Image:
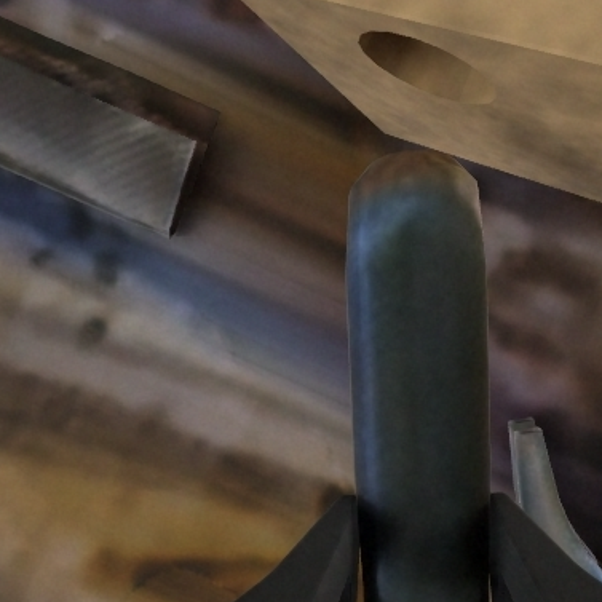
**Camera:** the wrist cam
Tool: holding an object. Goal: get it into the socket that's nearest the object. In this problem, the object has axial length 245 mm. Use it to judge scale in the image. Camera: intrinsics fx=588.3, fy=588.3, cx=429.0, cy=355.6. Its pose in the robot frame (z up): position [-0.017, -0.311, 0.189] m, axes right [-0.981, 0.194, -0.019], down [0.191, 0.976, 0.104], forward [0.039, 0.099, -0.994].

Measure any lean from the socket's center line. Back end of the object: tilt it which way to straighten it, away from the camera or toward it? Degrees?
Away from the camera, 18°

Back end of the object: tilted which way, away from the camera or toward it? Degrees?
Toward the camera, 18°

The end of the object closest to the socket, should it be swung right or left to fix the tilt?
It should be swung right.

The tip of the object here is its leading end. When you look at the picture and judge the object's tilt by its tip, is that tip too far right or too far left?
The tip is too far left.

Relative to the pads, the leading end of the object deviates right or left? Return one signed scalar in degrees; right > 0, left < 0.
-1

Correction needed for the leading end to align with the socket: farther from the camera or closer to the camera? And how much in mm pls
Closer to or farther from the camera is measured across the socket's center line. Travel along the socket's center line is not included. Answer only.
Closer, 3.7 mm

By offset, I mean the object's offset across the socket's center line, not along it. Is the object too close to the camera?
No.
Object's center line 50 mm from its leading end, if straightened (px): (324, 390)

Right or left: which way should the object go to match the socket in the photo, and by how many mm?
Left, 4.5 mm

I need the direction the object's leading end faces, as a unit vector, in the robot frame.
[-0.15, -0.96, -0.23]
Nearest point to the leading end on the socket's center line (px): (392, 156)

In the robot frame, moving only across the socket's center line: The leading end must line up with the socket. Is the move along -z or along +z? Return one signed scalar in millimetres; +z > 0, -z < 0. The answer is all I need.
4.3

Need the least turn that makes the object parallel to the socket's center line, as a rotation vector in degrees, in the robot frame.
[-12, 8, -24]
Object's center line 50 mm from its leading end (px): (420, 412)
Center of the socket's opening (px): (426, 70)
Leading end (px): (412, 169)
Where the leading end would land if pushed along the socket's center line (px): (445, 85)
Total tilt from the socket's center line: 28 degrees
